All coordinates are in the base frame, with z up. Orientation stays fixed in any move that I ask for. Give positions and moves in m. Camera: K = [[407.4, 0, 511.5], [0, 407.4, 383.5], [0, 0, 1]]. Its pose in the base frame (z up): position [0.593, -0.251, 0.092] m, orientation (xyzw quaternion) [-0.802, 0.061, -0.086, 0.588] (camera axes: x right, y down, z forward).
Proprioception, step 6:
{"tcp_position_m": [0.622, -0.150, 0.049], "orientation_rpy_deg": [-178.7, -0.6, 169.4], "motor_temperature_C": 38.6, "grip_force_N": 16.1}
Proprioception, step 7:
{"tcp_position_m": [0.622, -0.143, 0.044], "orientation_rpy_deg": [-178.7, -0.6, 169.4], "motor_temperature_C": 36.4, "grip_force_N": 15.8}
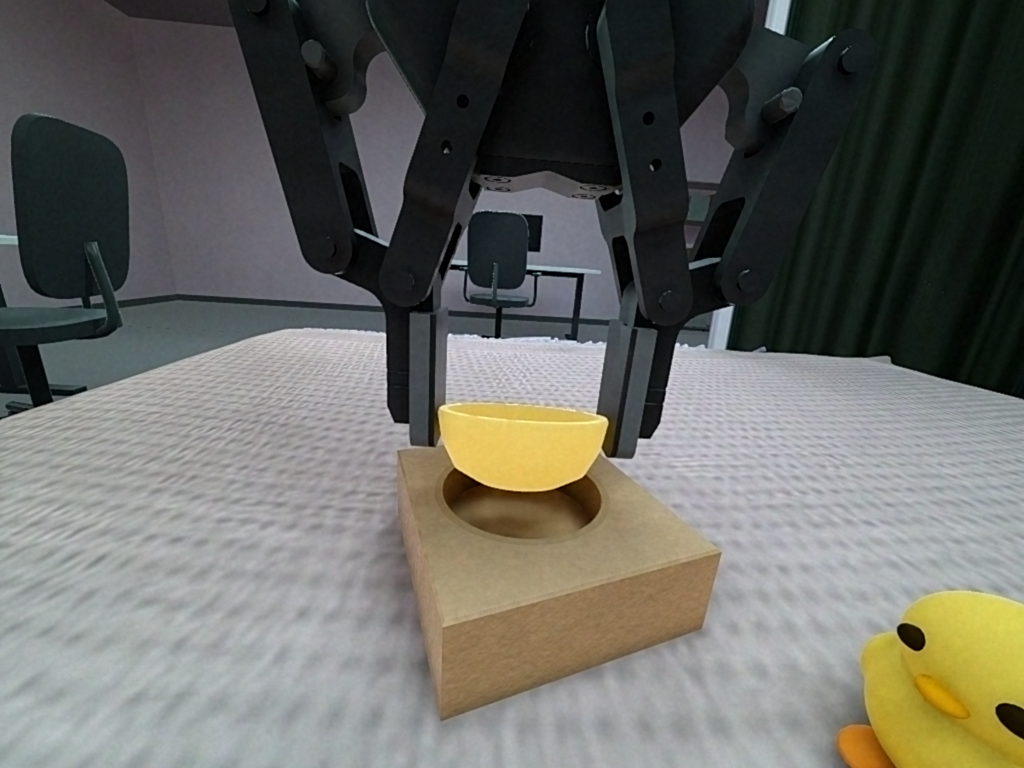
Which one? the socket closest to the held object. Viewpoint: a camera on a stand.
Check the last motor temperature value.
36.4 C
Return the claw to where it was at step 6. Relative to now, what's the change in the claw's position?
[0.000, -0.007, 0.005]
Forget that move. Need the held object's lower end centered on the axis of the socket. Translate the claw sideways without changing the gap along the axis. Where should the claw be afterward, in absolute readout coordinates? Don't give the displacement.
[0.624, -0.142, 0.044]
